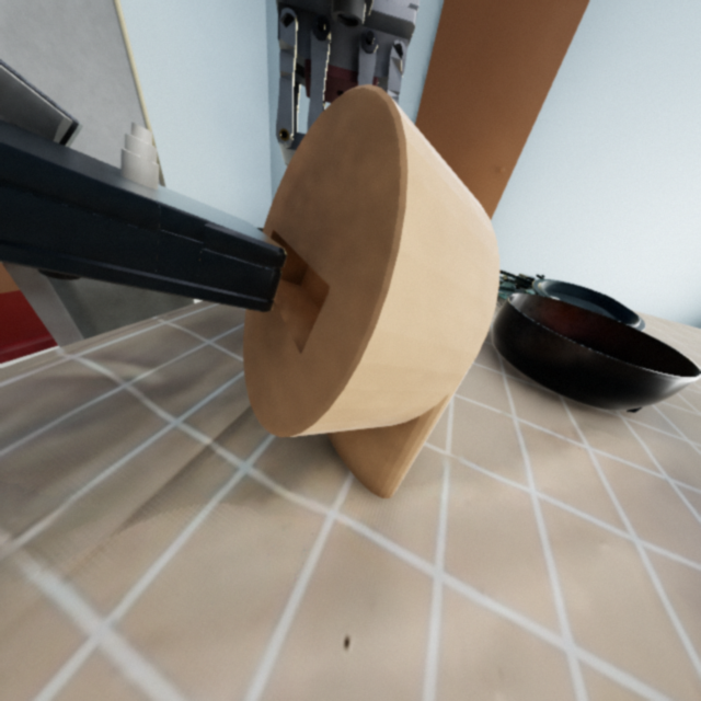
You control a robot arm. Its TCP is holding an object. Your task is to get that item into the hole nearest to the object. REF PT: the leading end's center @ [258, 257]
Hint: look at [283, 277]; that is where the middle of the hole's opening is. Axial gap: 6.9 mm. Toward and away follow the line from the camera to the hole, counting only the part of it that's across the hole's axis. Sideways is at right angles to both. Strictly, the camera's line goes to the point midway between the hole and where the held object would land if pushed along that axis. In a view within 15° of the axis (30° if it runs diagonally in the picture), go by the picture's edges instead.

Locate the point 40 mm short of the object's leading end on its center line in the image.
[60, 191]
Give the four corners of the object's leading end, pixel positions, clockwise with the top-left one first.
[249, 222], [291, 252], [273, 314], [241, 260]
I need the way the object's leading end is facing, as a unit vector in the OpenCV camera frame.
[0.79, 0.09, 0.61]
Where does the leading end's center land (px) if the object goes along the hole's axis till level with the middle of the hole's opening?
[279, 265]
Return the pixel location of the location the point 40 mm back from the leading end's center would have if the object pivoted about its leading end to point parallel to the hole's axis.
[61, 185]
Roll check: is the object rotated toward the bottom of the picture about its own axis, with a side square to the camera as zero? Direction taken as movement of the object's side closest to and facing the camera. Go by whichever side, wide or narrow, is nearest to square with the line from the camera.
Yes
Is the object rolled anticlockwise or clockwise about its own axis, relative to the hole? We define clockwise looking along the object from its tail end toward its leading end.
Anticlockwise
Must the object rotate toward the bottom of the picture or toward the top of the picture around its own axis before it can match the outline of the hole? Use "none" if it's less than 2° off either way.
Down
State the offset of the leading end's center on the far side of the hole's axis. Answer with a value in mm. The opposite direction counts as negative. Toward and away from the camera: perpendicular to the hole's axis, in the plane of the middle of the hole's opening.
6.9
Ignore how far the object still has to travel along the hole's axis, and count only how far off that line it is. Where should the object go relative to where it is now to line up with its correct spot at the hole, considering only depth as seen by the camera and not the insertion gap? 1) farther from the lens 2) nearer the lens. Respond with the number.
2
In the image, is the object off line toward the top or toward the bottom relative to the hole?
Toward the top
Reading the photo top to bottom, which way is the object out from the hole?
Toward the top
